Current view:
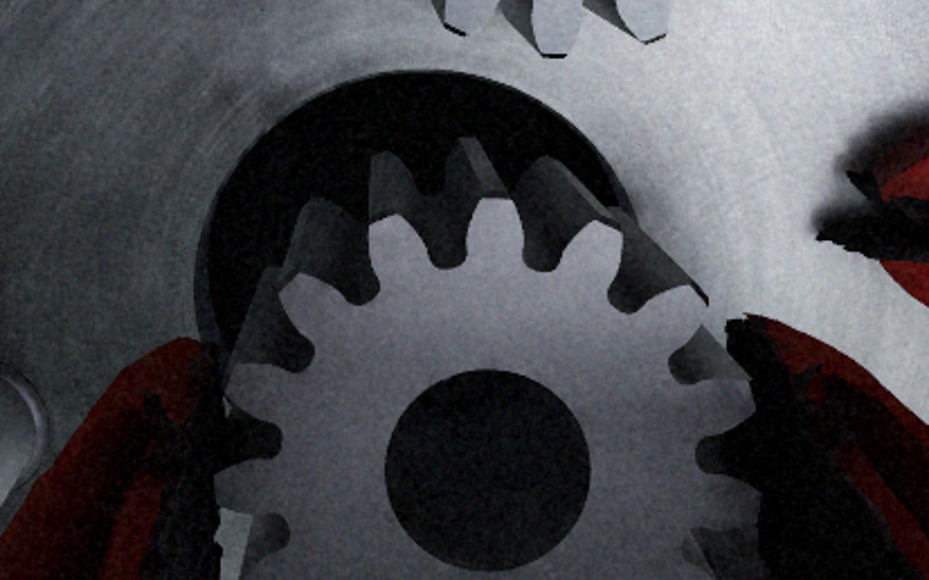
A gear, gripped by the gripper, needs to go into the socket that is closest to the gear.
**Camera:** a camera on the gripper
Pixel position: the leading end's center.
(460, 347)

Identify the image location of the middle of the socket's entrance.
(420, 292)

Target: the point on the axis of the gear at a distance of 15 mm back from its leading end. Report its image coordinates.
(474, 411)

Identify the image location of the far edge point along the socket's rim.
(454, 498)

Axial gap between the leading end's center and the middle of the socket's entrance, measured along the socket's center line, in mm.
13.8 mm

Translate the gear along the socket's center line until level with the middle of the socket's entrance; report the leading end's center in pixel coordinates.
(449, 292)

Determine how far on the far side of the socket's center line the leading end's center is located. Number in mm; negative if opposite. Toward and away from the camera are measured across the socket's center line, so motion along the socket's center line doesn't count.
0.6

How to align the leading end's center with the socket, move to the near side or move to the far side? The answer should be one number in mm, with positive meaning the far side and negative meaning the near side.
-0.6

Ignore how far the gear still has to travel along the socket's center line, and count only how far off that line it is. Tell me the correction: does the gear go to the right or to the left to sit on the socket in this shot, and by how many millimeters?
To the left, 3.3 millimeters

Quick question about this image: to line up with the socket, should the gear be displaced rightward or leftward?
It should be displaced leftward.

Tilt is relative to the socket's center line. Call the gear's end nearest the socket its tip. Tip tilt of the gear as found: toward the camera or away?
As found, the tip is tilted 5° away from the camera.

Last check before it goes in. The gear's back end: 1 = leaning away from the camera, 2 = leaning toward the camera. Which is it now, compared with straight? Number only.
2
